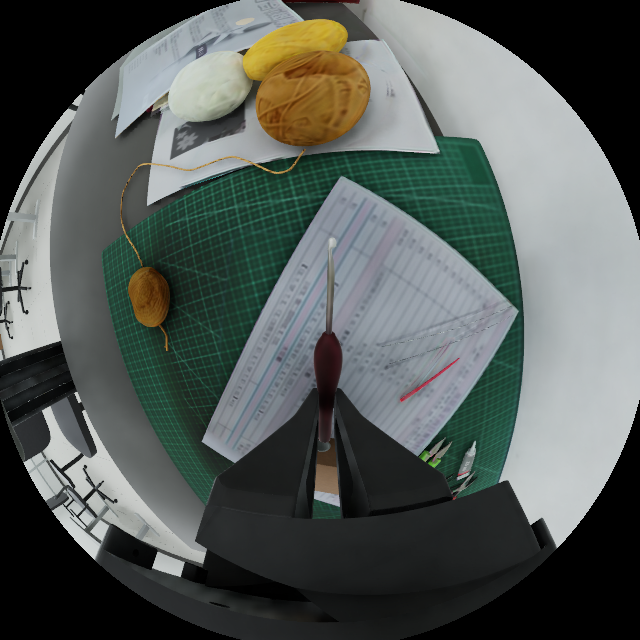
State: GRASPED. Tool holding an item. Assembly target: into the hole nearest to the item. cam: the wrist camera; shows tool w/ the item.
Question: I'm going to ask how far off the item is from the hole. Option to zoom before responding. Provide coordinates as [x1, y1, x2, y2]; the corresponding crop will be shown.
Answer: [280, 380, 380, 480]
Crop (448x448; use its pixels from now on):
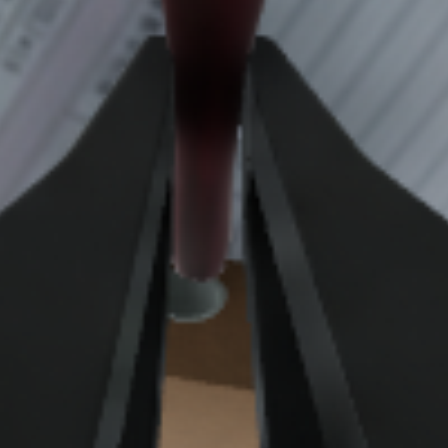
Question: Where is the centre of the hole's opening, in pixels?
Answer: (185, 294)
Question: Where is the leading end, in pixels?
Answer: (198, 269)
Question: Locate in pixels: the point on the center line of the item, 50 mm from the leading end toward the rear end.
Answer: (206, 111)
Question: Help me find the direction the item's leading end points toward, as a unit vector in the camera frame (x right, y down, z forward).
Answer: [0.00, 0.79, 0.61]
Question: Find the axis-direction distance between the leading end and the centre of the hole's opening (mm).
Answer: 4.3 mm
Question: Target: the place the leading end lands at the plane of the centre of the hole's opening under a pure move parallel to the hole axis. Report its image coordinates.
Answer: (198, 284)
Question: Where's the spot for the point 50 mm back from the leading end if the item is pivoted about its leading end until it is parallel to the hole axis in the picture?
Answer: (204, 43)
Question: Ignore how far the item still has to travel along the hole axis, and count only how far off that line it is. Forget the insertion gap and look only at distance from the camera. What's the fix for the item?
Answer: Move it toward the camera.
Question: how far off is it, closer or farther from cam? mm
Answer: farther, 2.2 mm
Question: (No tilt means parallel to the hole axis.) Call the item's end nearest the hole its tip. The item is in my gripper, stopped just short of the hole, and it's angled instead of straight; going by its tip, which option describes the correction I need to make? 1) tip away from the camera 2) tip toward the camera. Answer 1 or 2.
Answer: 2
